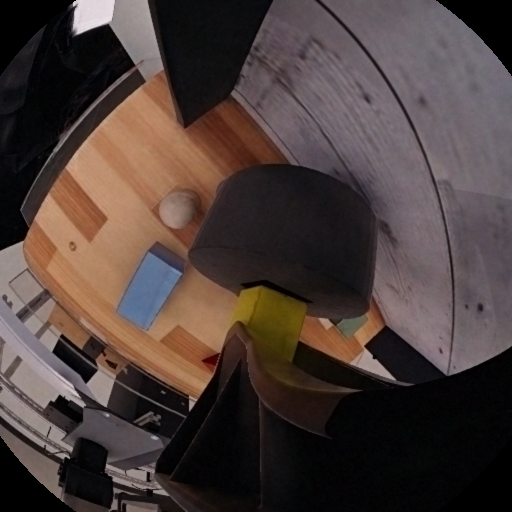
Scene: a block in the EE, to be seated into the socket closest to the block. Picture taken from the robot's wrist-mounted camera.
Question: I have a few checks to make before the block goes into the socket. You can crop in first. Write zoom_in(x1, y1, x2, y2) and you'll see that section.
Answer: zoom_in(210, 250, 330, 370)
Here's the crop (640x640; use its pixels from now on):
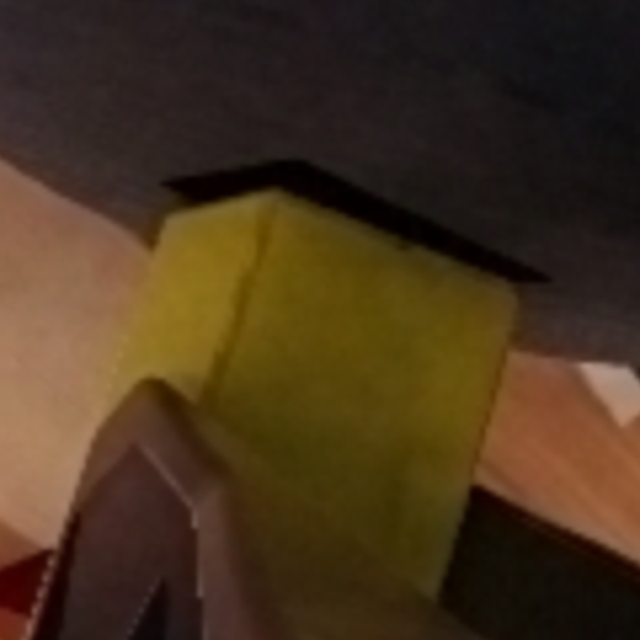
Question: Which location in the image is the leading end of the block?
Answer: (337, 246)
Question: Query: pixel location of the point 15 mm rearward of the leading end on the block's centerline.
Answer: (295, 385)
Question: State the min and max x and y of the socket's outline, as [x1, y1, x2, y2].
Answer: [154, 157, 558, 282]
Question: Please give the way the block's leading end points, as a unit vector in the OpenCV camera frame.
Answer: [0.30, -0.89, 0.35]
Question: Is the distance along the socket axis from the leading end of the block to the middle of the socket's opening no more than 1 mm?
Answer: Yes
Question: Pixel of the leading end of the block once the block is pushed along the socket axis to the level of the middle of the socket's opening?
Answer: (339, 240)
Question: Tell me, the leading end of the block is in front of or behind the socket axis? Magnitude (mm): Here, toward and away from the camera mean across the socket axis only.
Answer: Hard to tell from this view: somewhere between 2 mm in front and 9 mm behind. I'd look again from closer, or from another side.
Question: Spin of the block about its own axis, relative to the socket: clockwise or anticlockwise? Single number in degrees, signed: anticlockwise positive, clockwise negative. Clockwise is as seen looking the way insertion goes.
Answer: 5
